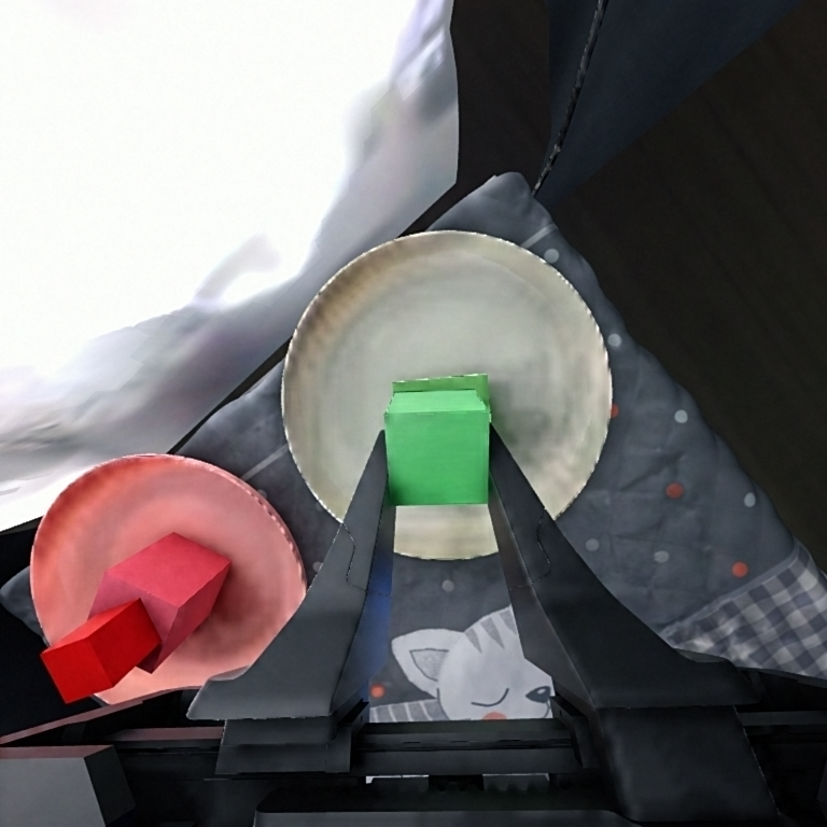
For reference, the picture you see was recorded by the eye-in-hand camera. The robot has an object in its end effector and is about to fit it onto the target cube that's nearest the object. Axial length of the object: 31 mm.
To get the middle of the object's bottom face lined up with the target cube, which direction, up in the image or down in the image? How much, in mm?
down, 5.1 mm
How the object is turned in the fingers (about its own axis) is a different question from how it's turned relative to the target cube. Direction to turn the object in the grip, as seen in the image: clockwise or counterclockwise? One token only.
counterclockwise
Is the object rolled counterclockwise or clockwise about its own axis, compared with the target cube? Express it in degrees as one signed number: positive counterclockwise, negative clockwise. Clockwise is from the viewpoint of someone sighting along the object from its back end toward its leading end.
-3
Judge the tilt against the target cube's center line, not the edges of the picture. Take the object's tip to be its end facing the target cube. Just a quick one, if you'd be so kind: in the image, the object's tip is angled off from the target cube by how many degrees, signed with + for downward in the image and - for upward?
-10°
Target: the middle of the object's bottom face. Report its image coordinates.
(435, 427)
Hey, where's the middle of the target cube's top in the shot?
(443, 425)
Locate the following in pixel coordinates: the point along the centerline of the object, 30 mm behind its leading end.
(438, 459)
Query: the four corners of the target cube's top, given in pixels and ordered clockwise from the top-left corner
(391, 382), (488, 373), (494, 468), (400, 475)
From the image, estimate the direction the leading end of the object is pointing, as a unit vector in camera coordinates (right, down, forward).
[0.03, -0.27, 0.96]
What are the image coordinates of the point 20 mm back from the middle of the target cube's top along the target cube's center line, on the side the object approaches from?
(444, 432)
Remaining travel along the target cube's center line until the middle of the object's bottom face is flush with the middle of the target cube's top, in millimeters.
Unclear when looking along the axis: about 26 to 44 mm. A look from the side would help.
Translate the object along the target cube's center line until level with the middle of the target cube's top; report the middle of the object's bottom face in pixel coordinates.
(434, 415)
